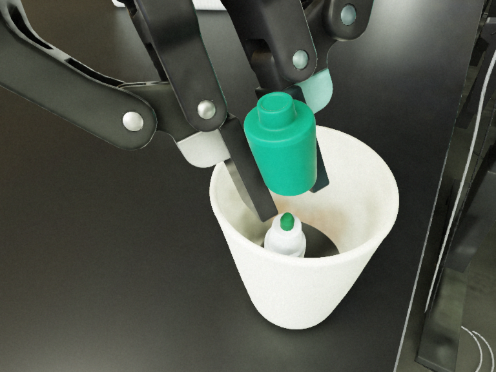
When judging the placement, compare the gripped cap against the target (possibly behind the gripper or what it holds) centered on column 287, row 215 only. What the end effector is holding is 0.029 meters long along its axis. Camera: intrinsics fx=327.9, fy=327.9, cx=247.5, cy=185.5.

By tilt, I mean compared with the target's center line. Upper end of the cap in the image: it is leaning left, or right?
left
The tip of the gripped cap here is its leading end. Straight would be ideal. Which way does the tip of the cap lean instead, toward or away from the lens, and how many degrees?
Away from the lens, 2°
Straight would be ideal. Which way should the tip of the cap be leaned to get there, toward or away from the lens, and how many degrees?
Toward the lens, 2°
